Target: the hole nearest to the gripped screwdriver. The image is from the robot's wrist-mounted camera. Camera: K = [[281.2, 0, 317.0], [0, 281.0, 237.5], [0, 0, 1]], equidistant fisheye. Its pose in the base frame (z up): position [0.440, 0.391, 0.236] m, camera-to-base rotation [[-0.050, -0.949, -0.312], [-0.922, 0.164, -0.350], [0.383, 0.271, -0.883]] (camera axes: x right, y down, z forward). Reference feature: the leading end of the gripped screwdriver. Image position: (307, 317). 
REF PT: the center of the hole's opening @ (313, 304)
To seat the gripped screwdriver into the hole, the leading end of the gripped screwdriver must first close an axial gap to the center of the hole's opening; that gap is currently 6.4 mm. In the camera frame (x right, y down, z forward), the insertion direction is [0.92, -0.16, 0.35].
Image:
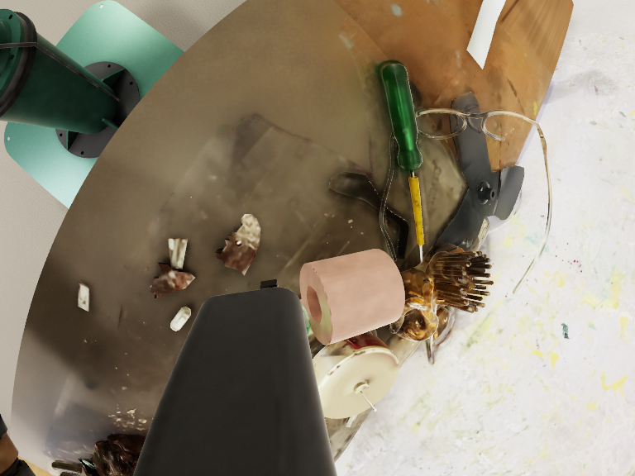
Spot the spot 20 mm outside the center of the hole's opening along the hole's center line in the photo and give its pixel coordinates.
(287, 311)
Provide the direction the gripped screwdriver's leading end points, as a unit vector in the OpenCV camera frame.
[0.93, -0.23, 0.29]
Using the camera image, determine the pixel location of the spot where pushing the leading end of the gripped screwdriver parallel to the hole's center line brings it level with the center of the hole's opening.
(315, 315)
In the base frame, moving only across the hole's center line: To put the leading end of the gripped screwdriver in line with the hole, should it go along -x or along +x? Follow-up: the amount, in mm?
8.2 mm +x
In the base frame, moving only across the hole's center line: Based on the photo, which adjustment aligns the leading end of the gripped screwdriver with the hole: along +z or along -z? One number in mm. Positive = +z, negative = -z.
-2.4
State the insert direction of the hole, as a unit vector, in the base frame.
[0.00, -1.00, 0.00]
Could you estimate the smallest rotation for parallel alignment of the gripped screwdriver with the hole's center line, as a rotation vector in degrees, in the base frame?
[2, 0, -5]
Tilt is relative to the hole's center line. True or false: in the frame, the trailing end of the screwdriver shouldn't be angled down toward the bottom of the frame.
True
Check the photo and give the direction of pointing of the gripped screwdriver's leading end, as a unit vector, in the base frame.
[0.08, -1.00, 0.03]
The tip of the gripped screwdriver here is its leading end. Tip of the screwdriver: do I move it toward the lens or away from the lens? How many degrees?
Away from the lens, 4°
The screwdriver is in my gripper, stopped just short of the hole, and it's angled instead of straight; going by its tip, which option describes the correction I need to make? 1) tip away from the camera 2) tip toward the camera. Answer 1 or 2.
1
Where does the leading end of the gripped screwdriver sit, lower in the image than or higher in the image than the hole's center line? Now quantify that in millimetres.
8.1 mm lower
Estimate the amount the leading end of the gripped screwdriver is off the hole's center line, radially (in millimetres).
8.6
